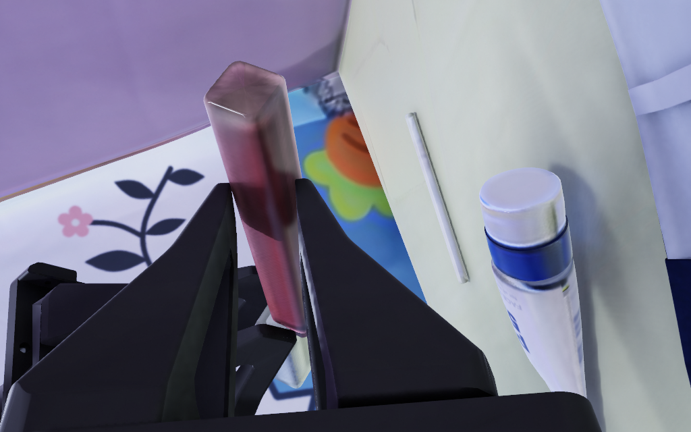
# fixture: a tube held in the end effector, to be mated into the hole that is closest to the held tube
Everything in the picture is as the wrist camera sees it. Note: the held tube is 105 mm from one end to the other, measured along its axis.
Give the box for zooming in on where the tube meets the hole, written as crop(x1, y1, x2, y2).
crop(220, 260, 350, 390)
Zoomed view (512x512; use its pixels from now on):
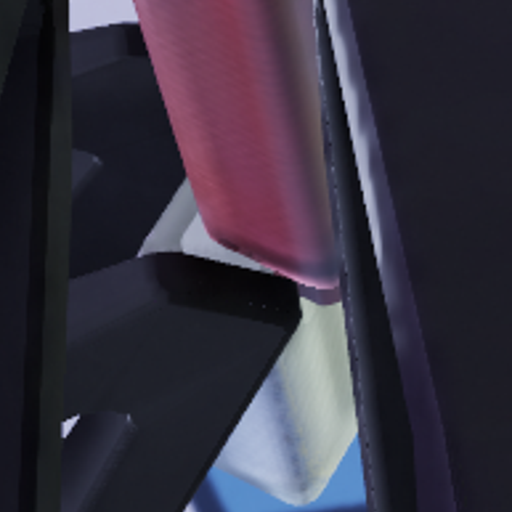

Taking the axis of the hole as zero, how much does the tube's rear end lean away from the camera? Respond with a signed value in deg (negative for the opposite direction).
-1

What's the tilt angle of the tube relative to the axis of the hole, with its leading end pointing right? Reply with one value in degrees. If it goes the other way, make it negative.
0

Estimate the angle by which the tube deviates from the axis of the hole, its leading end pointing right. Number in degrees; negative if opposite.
0

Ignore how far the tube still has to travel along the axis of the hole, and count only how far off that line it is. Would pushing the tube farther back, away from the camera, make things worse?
No

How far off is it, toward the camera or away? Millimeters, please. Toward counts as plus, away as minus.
+5.8 mm

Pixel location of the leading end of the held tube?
[320, 262]

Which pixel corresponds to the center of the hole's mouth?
[231, 236]

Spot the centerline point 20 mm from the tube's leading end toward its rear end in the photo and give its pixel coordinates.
[292, 147]

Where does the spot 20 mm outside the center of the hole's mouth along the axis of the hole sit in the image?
[197, 118]

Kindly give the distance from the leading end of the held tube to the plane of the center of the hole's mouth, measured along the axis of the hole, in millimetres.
3.2

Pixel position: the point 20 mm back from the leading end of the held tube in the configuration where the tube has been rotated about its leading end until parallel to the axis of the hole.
[293, 144]

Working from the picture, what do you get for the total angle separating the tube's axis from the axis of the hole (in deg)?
1
